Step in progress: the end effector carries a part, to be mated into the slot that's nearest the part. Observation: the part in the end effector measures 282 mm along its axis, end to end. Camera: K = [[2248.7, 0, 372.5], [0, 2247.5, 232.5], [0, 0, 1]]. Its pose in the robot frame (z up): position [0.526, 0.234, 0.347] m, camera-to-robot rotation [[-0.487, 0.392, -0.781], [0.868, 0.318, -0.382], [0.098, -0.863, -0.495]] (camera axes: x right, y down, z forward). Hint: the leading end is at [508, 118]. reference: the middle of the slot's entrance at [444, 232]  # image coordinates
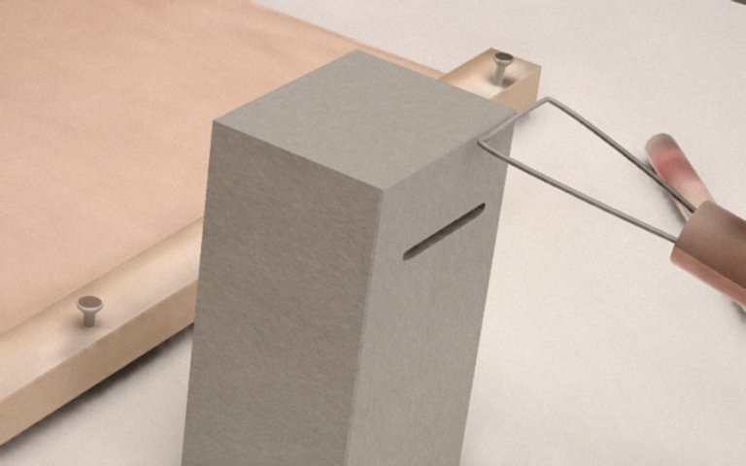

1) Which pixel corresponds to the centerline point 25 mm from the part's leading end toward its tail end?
[595, 169]
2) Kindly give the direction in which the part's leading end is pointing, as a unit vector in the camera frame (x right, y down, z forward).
[-0.81, -0.51, 0.31]
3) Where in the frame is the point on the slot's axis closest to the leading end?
[449, 234]
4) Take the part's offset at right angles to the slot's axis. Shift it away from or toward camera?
Toward
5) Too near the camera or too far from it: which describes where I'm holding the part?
Too far from it.
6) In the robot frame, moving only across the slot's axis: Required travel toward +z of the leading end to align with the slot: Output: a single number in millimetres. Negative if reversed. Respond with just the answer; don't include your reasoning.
-23.2
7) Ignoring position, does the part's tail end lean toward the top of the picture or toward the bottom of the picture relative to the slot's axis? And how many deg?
9° down
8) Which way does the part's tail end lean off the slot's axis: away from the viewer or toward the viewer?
Away
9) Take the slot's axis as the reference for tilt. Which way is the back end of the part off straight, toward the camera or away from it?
Away from the camera, by 8°.
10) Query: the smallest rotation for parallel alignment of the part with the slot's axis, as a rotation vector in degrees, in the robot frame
[12, -1, -2]
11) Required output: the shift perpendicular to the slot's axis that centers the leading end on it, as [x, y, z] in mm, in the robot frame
[21.4, -1.7, -23.2]
